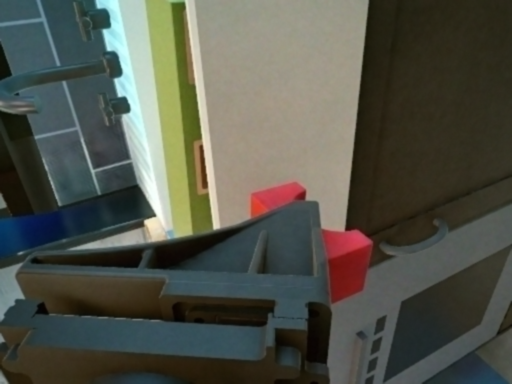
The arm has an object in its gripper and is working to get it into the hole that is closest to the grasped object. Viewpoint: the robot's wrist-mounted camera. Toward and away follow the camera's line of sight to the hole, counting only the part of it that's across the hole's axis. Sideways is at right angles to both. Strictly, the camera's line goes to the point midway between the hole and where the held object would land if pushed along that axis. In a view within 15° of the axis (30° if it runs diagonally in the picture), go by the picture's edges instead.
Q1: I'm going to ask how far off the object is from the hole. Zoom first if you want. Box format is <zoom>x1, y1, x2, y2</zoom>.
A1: <zoom>150, 80, 360, 290</zoom>
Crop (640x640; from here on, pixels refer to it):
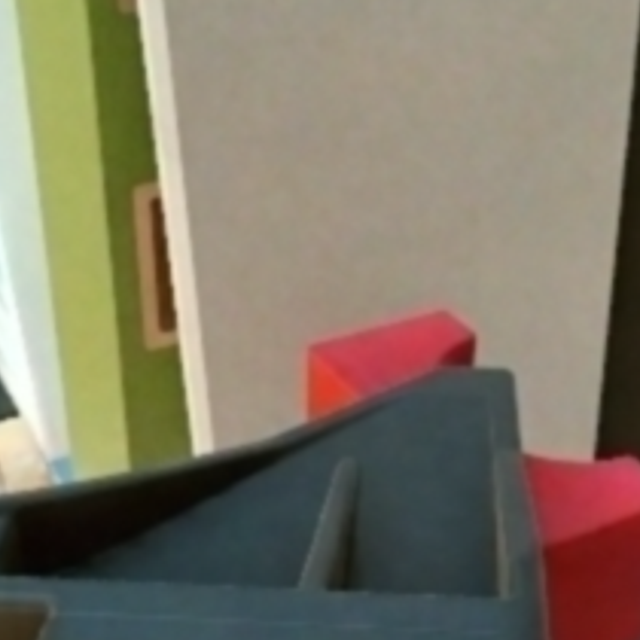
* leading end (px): [373, 394]
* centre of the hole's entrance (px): [223, 252]
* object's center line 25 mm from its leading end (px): [450, 469]
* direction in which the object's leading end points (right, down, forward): [-0.47, -0.46, 0.75]
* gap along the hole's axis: 53.9 mm
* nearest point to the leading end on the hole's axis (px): [349, 379]
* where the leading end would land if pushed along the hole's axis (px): [246, 267]
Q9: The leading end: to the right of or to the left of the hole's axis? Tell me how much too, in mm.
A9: 1.2 mm right
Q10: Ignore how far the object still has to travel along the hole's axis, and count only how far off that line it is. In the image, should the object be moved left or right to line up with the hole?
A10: Left
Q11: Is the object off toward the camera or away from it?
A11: away
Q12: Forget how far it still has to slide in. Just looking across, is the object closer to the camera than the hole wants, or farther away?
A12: farther away
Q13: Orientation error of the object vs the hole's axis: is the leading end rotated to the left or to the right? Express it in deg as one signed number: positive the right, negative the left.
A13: 0
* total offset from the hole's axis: 6.8 mm
